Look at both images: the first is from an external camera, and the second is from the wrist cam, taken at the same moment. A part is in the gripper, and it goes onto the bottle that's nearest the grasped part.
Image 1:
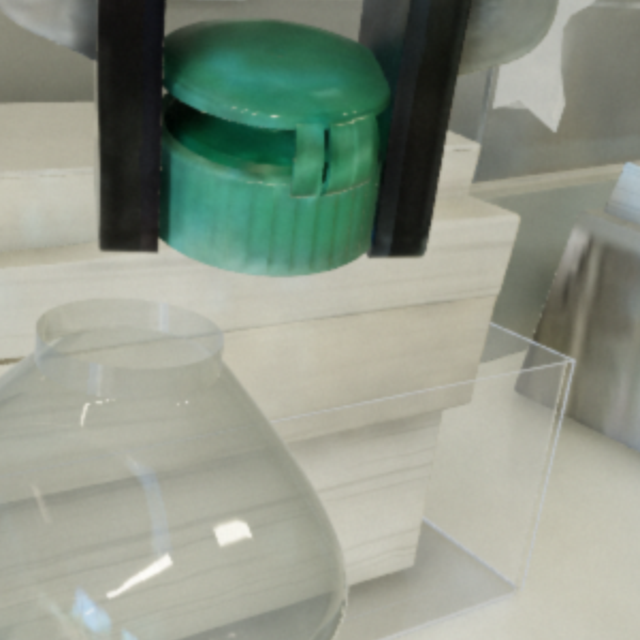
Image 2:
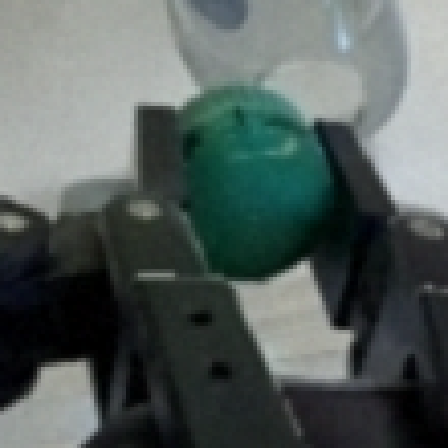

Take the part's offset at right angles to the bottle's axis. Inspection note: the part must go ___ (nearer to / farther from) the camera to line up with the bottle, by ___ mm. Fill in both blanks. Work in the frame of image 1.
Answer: Nearer to, 4 mm

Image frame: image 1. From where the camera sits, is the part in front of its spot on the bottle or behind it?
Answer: behind

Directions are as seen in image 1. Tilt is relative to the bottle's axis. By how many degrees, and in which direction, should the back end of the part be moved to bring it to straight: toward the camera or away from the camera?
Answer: 13°, away from the camera

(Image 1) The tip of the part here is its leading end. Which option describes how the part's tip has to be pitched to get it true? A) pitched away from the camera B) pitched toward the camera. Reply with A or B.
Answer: B

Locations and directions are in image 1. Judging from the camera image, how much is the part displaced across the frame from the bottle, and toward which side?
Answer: 15 mm toward the right
